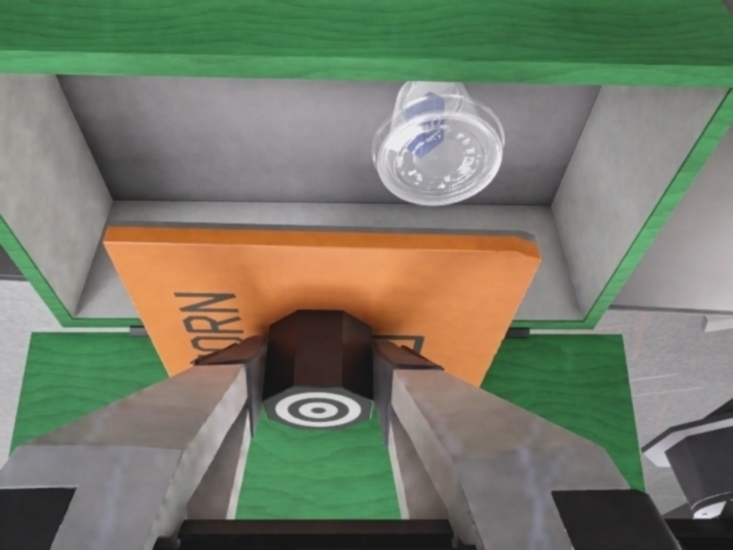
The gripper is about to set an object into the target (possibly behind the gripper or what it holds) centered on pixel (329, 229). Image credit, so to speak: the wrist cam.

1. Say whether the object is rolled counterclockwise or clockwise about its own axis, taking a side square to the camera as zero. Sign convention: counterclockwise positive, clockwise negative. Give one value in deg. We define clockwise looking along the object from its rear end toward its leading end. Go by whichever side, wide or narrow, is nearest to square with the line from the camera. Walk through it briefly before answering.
Across its leading end, its midline runs from [153, 309] to [499, 315]
Square to the camera, that would run from [152, 308] to [498, 316]
So it's rolled about 1° counterclockwise
Answer: +1
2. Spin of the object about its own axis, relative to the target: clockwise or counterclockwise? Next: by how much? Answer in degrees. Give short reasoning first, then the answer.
Across its leading end, its midline runs from [153, 309] to [499, 315]
Matched to the target, that would run from [154, 311] to [499, 313]
So it's rolled about 1° clockwise
Answer: 1° clockwise
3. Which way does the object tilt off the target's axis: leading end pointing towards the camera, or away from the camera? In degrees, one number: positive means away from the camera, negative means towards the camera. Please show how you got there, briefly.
Leading end at [329, 312]
30 mm back along its center line: [326, 410]
If it were straight, that would be at [326, 410]
The difference has a component of 0.5 px away from the camera
At about 1.57 px/mm, that's 0.5 / 1.57 = 0.3 mm
Its rear end leans asin(0.3 / 30) = 1° that way, so its leading end points towards the camera
Answer: -1
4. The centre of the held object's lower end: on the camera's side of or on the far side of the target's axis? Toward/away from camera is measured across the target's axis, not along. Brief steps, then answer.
Leading end at [329, 312], target at [329, 229]
Gap along the axis ≈ 30.3 mm
Pushed straight in, it lands at [331, 233]
Its miss has a component of 3.7 px away from the camera
Scale that way ≈ 2.05 px/mm
Offset = 3.7 / 2.05 = 1.8 mm
Answer: Far side
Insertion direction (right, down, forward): [-0.02, -0.80, 0.60]
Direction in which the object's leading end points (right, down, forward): [-0.01, -0.81, 0.59]
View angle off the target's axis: 49°
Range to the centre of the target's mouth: 18.5 cm
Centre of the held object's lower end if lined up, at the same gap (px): [327, 309]
